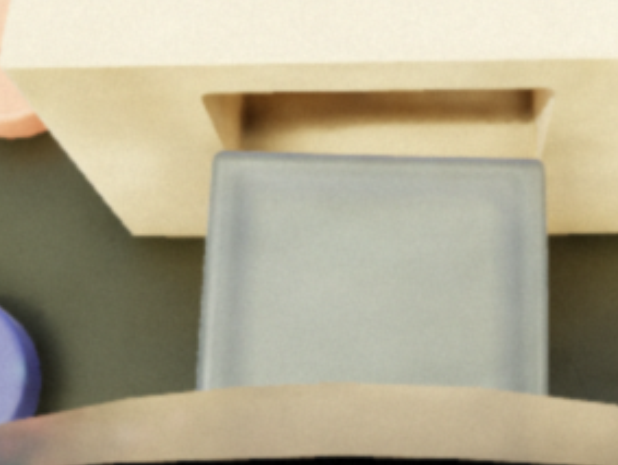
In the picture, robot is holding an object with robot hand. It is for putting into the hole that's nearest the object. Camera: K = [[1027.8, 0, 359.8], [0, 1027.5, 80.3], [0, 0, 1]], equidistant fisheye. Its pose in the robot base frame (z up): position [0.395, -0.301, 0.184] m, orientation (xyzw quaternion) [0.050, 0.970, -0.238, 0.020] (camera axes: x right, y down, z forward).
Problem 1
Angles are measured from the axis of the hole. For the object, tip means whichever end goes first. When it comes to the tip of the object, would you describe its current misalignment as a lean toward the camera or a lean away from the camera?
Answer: Toward
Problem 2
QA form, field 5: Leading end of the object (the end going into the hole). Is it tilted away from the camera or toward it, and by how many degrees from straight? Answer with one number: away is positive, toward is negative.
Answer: -6°
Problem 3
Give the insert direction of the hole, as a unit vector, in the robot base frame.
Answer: [-0.11, -0.99, 0.00]
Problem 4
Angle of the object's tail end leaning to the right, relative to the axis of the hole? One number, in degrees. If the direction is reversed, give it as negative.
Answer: -1
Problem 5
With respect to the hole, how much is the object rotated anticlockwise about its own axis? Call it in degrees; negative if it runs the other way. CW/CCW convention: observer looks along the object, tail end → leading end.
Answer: -3
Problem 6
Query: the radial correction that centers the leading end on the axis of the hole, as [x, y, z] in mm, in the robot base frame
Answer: [-0.7, 0.1, 6.8]
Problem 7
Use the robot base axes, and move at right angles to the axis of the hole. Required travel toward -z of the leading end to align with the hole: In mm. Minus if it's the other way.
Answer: -6.8
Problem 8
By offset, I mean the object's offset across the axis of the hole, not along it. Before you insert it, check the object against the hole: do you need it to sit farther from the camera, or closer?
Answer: Closer
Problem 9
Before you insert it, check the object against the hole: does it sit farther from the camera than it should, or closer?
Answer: Farther
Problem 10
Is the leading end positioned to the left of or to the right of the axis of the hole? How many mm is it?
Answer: Left, 0.4 mm
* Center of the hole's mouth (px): [381, 136]
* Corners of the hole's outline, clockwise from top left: [198, 93], [557, 87], [537, 172], [236, 175]
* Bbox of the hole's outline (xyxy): [198, 87, 557, 175]
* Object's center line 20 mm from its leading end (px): [375, 300]
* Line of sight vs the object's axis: 74°
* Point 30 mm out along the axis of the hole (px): [379, 320]
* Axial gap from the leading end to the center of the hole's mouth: 4.6 mm
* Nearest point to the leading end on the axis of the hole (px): [381, 163]
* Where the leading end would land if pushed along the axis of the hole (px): [379, 153]
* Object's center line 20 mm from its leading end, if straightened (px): [377, 297]
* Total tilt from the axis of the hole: 6°
